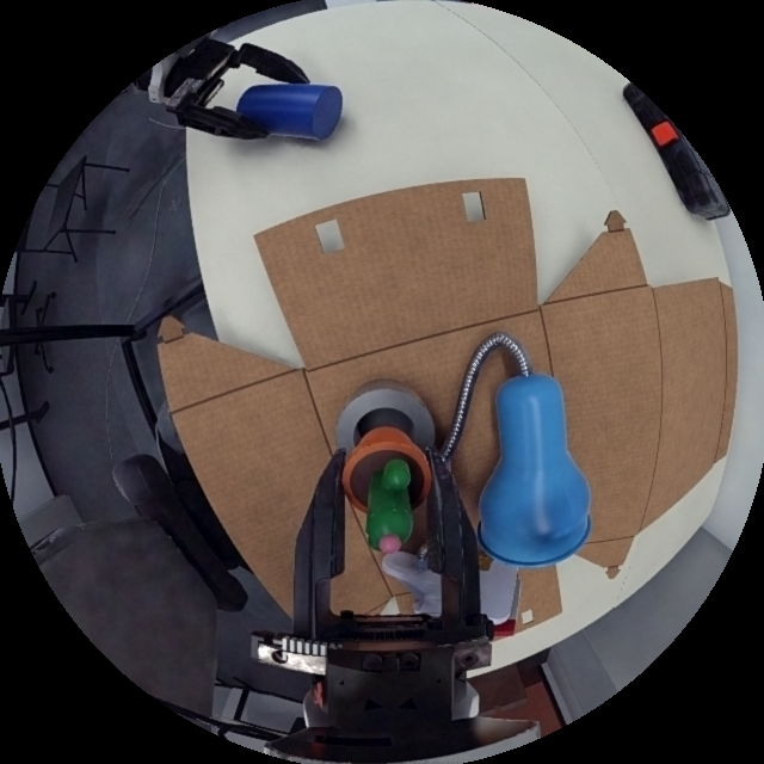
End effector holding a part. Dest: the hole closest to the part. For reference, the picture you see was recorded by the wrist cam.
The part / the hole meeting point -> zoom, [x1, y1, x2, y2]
[270, 360, 510, 600]
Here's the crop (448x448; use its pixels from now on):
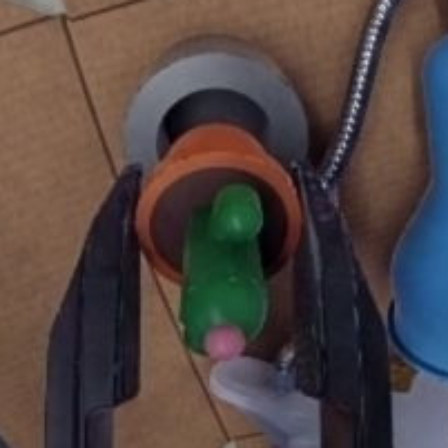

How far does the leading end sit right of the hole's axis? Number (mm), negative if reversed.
0.0

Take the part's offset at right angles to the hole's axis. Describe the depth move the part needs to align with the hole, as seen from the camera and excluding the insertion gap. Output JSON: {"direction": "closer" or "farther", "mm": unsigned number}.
{"direction": "farther", "mm": 1.6}

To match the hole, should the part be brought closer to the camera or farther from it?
Farther

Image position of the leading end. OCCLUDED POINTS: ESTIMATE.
[216, 172]

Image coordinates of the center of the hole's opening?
[215, 145]

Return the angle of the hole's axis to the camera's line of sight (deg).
21 degrees

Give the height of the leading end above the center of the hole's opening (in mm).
23.8 mm

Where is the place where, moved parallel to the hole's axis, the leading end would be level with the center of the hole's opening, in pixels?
[215, 140]

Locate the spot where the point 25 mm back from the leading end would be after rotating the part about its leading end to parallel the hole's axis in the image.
[218, 218]

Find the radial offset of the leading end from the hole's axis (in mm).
1.6 mm
